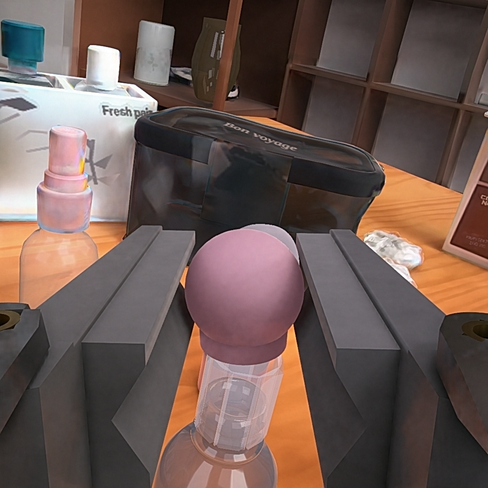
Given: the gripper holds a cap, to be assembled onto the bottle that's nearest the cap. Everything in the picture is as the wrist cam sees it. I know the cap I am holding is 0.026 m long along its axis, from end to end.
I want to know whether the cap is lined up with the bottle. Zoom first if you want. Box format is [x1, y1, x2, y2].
[130, 200, 370, 440]
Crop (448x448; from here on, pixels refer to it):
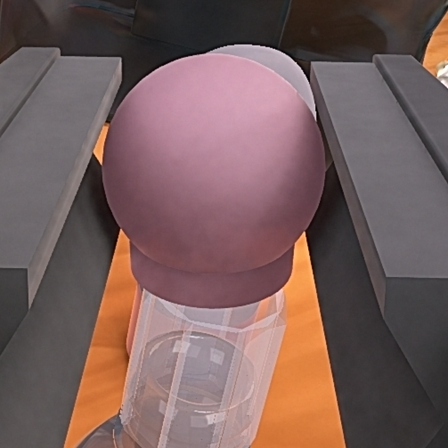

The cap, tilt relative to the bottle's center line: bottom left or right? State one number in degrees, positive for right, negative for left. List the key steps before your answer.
Bottom at [211, 264]
20 mm back along its center line: [214, 107]
If it were straight, that would be at [245, 115]
The difference has a component of 32.0 px left
At about 9.01 px/mm, that's 32.0 / 9.01 = 3.6 mm
Its top leans asin(3.6 / 20) = 10° that way, so its bottom points right
Answer: 10

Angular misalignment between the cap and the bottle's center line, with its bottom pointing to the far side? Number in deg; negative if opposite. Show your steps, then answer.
If it were straight, the cap would be seen about 56° from end-on
It's seen about 59° from end-on
Its top leans 59 - 56 = 3° to the far side, so its bottom points to the near side
Answer: -3

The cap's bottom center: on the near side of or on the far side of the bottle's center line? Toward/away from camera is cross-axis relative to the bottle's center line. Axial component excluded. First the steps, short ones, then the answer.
Bottom at [211, 264], bottle at [217, 286]
Gap along the axis ≈ 4.8 mm
Pushed straight on, it lands at [204, 297]
Its miss has a component of 13.3 px to the near side
Scale that way ≈ 4.85 px/mm
Offset = 13.3 / 4.85 = 2.7 mm
Answer: near side
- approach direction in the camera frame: [-0.19, 0.90, 0.39]
